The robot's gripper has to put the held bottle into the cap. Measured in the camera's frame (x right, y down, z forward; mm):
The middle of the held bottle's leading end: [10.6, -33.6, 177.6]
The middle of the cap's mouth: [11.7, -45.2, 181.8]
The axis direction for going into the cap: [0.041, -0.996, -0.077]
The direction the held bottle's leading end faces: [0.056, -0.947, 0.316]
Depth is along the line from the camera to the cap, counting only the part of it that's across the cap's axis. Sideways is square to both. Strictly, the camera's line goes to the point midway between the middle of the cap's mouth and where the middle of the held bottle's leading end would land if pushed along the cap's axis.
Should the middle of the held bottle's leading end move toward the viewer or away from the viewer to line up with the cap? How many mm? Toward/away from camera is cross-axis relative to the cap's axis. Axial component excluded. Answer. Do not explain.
5.2 mm away
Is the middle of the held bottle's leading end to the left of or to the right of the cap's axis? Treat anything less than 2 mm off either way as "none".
none
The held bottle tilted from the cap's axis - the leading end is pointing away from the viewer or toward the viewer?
away
